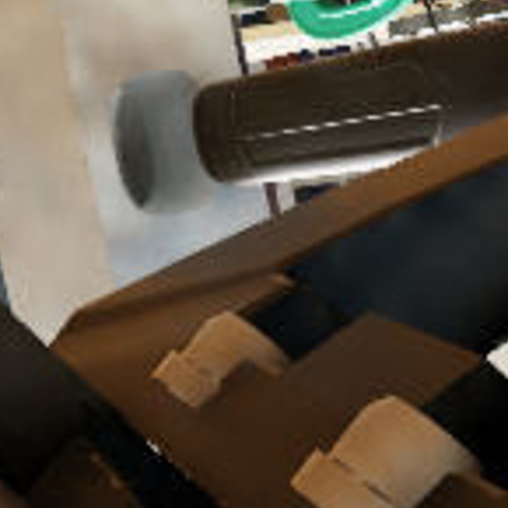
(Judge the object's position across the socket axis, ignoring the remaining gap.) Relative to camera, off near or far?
Far
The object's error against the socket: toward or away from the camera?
Away
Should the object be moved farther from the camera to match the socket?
No
